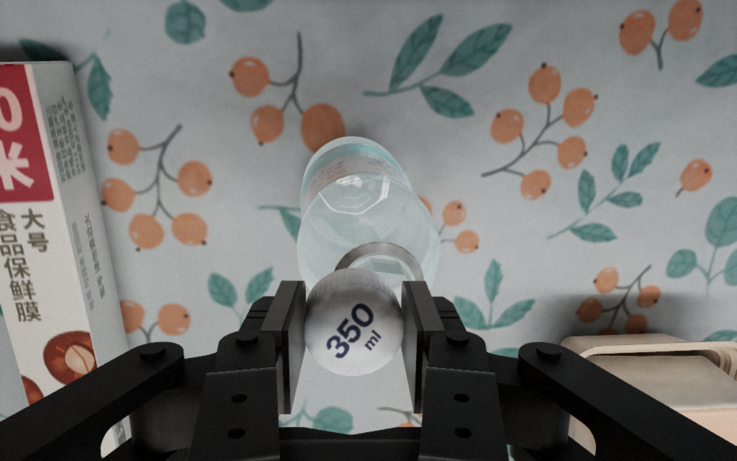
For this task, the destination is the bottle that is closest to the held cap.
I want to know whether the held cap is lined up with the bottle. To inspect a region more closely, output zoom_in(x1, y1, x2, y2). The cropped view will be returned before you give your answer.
zoom_in(220, 180, 470, 430)
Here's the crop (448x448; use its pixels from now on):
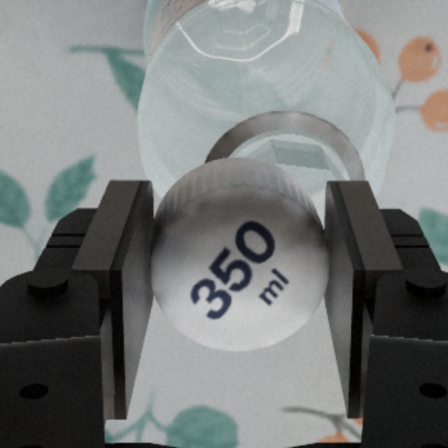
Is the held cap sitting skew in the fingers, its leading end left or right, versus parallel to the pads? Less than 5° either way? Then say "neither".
neither
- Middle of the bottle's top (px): (291, 225)
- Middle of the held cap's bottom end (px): (236, 236)
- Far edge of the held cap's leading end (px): (250, 311)
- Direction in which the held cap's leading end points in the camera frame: [-0.09, -0.25, 0.96]
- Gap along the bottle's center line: 1.8 mm
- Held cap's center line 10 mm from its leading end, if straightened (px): (239, 265)
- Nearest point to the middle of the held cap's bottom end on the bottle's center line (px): (292, 229)
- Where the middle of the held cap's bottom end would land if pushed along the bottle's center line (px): (235, 231)
